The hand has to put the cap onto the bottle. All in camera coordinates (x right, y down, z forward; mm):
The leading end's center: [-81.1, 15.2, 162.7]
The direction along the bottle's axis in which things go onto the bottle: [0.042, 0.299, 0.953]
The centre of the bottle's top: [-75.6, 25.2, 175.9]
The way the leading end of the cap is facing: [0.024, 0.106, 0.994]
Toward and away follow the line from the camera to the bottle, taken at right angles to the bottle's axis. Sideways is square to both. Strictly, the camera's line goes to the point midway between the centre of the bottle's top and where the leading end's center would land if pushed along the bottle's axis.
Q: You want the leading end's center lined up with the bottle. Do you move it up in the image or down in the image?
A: down

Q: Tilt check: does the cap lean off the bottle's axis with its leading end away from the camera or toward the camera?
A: away

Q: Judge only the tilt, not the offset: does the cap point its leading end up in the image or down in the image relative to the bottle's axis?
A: up

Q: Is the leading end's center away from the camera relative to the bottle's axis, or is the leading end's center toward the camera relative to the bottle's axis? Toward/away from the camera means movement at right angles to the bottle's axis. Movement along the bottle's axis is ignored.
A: away
